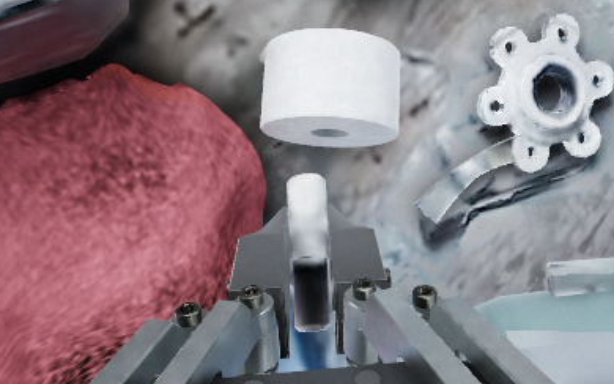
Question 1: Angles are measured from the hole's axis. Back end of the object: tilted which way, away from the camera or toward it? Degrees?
Toward the camera, 8°

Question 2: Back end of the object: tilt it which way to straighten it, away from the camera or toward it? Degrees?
Away from the camera, 8°

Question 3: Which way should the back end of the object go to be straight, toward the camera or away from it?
Away from the camera, by 8°.

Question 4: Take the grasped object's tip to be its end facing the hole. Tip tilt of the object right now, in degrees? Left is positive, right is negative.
+6°

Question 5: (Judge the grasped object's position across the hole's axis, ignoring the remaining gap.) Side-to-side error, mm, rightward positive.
-7.1 mm
